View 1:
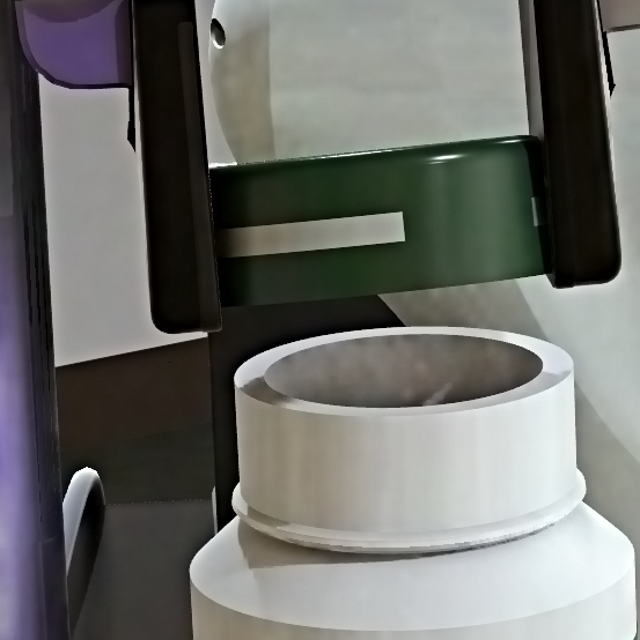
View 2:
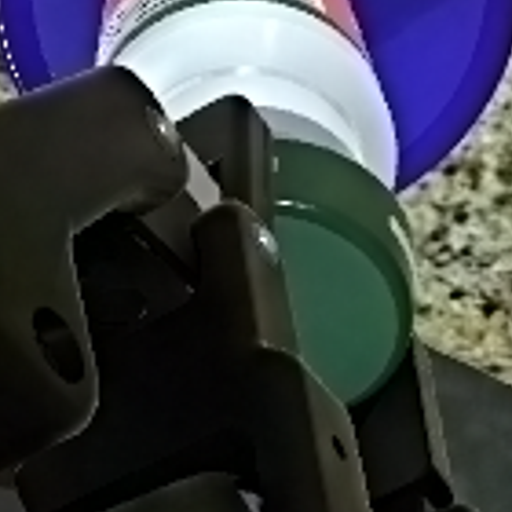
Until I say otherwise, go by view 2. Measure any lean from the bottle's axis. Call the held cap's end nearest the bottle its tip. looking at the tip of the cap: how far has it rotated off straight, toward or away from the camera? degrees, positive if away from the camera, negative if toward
-8°
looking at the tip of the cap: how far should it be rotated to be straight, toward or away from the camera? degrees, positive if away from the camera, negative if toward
+8°
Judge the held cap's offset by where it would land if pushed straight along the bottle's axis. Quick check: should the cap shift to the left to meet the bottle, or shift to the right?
It should shift to the left.
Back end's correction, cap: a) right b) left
a
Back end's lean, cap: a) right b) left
b
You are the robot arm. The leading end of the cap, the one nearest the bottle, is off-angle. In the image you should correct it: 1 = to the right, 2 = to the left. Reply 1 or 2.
2
